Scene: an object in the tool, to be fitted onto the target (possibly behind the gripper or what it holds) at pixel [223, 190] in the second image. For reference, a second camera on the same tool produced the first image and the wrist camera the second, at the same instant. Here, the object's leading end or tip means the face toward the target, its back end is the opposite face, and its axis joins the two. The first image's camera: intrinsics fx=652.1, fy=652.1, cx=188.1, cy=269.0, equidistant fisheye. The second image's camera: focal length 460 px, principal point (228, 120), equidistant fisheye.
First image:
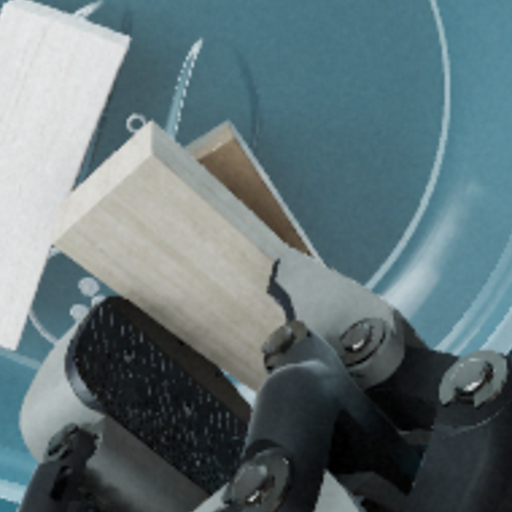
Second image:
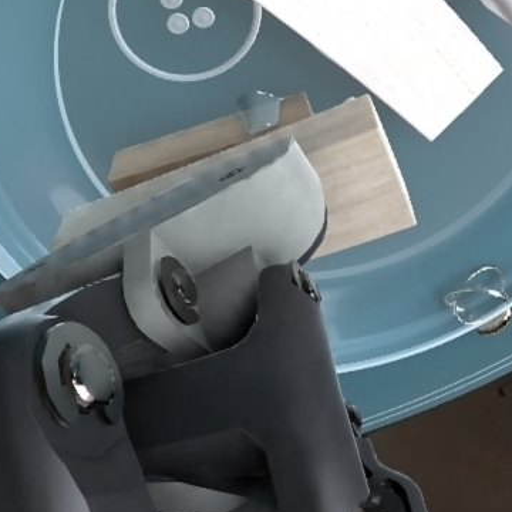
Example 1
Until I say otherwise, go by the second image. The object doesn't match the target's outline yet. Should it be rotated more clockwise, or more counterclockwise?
It should be rotated more clockwise.

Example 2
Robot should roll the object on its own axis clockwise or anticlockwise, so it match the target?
clockwise

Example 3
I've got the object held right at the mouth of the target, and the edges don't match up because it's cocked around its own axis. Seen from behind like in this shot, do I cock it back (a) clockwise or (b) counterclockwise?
a

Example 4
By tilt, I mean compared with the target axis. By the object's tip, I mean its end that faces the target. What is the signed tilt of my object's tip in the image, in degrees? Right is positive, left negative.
8°

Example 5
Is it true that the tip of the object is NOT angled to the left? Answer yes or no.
yes

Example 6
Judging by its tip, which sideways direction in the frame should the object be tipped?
Left

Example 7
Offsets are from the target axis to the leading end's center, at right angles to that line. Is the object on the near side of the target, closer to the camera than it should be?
Yes

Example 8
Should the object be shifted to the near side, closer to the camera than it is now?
No

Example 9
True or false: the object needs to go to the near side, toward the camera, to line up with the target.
False
